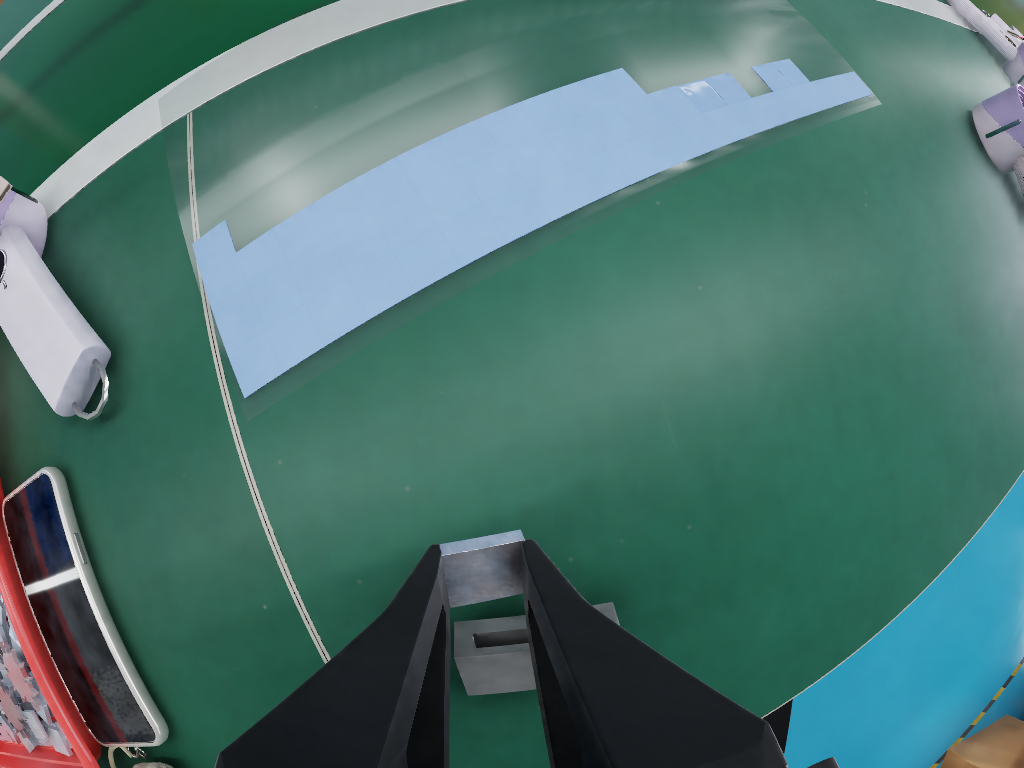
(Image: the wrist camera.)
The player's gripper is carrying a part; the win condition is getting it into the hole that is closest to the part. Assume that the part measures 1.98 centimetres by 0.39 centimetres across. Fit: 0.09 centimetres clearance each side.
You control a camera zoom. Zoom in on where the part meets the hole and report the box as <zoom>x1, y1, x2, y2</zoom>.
<zoom>410, 500, 620, 710</zoom>
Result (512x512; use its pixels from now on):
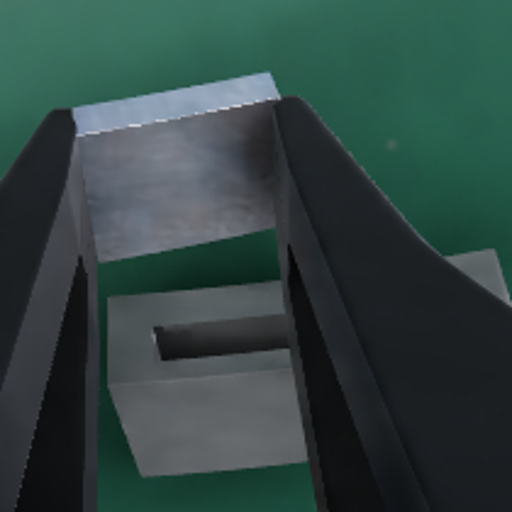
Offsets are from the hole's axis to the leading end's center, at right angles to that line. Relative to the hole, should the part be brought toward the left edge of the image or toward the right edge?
It should be brought toward the right edge.
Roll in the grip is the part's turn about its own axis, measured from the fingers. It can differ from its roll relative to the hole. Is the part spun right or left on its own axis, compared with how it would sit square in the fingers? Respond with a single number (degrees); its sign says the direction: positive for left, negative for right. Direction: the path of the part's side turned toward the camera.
-10
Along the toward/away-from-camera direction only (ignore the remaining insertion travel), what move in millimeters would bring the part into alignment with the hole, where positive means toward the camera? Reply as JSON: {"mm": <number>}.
{"mm": -6}
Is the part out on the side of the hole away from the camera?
No
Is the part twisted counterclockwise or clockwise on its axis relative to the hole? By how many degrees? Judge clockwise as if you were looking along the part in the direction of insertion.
11 deg counterclockwise
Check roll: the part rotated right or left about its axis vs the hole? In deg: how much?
11 deg right
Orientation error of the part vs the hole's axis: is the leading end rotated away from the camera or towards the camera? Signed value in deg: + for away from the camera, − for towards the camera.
-1
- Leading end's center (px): [186, 232]
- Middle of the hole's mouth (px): [235, 336]
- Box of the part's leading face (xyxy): [92, 201, 281, 263]
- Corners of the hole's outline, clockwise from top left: [152, 326], [315, 309], [321, 344], [153, 361]
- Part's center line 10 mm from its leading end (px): [181, 171]
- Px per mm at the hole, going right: 7.7
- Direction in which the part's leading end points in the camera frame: [0.02, 0.91, 0.42]
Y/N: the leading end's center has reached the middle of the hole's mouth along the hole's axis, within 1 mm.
No
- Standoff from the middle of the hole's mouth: 32 mm
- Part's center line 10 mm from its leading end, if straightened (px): [175, 174]
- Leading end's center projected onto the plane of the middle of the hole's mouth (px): [216, 375]
